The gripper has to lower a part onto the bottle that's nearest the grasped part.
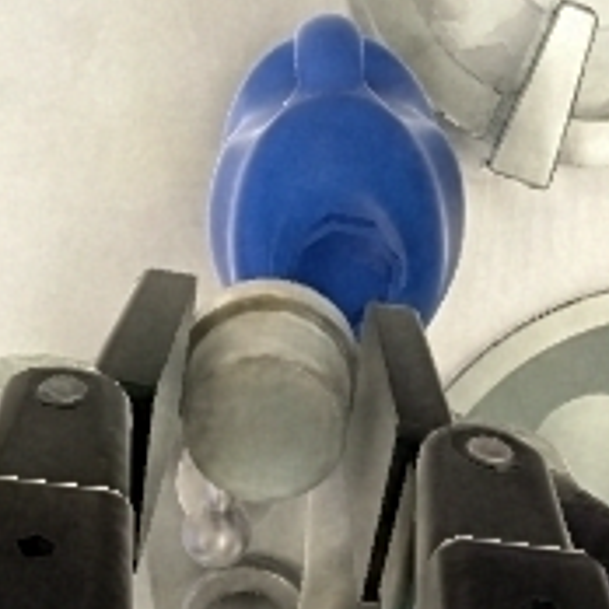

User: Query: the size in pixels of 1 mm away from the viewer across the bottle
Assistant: 5.9

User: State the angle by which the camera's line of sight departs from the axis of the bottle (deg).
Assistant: 15

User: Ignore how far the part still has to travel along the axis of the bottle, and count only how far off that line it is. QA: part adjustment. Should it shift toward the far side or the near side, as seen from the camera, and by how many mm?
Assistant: Near side, 4 mm

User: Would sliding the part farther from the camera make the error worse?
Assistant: Yes

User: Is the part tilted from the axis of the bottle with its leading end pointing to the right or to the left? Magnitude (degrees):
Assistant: 1 degree left

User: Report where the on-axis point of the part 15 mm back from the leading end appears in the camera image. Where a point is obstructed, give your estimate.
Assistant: (265, 404)

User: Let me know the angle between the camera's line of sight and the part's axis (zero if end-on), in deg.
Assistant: 19

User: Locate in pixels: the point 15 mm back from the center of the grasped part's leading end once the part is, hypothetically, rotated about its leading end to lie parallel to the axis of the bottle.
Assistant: (263, 405)

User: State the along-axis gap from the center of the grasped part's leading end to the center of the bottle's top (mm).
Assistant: 31

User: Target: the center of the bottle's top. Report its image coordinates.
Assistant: (343, 279)

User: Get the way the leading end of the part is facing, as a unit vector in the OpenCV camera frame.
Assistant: [-0.01, -0.14, 0.99]

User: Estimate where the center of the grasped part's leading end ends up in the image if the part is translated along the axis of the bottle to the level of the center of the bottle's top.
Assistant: (276, 301)

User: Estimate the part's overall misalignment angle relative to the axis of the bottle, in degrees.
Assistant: 1
